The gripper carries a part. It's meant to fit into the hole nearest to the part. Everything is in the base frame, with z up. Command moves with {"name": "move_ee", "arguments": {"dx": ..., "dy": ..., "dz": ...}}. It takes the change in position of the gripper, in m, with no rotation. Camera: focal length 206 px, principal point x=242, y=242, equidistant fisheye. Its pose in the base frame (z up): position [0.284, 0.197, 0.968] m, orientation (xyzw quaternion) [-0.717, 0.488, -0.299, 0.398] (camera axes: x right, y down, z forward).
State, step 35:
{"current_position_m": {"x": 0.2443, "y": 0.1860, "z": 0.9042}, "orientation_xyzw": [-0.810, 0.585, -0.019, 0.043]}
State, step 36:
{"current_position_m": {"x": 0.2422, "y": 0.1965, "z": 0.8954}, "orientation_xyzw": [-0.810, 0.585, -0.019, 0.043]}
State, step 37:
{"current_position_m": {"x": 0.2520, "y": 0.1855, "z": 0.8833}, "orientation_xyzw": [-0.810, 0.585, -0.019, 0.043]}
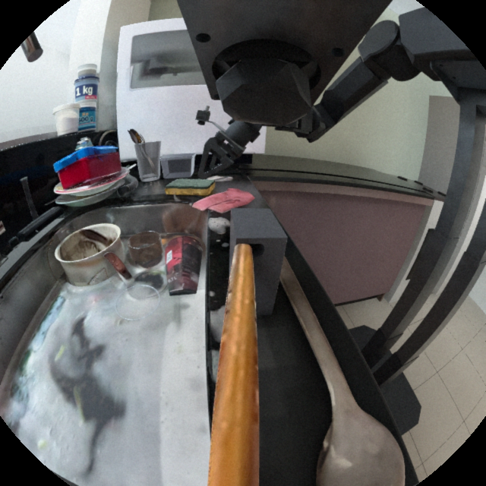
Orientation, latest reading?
[-0.810, 0.585, -0.019, 0.043]
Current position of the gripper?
{"x": 0.2520, "y": 0.1855, "z": 0.8833}
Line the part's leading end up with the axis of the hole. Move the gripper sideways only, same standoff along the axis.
{"name": "move_ee", "arguments": {"dx": 0.0032, "dy": -0.0064, "dz": -0.0023}}
